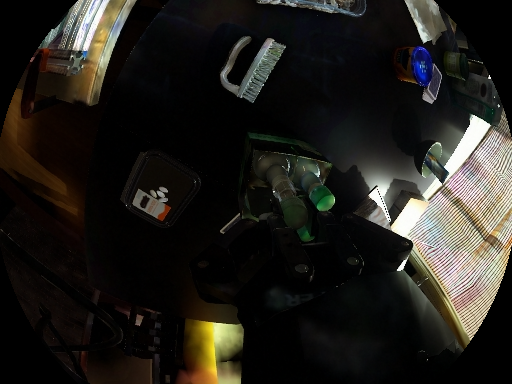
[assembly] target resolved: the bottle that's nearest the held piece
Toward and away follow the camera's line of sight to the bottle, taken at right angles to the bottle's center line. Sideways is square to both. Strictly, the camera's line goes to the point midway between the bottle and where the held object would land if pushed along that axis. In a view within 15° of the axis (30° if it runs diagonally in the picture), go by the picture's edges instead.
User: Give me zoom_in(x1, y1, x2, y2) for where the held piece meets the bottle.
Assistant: zoom_in(230, 150, 330, 250)
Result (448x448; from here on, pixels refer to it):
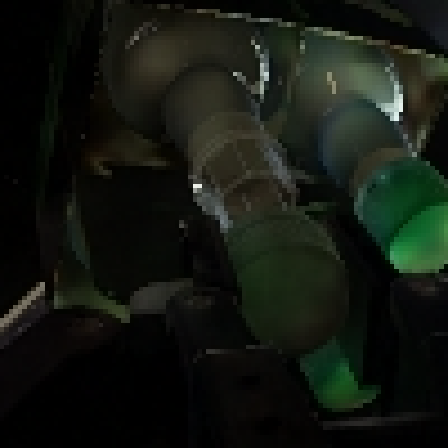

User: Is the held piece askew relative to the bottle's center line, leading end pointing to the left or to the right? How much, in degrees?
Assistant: 1° right

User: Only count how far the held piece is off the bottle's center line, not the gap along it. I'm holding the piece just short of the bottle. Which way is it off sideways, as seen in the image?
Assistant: Left.

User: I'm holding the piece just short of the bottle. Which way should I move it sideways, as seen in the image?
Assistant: Right.

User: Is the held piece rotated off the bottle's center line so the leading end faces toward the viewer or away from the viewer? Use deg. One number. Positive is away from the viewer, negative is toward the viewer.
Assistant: 18

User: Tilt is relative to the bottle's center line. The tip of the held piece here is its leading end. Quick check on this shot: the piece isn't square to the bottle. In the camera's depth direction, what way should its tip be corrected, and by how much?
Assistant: Toward the camera, 18°
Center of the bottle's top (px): (256,207)
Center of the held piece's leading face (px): (271,261)
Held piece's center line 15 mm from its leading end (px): (285,294)
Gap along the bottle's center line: 18 mm
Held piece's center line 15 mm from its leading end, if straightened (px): (294,309)
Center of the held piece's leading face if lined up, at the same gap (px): (280,257)
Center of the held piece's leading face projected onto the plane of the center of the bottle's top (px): (247,210)
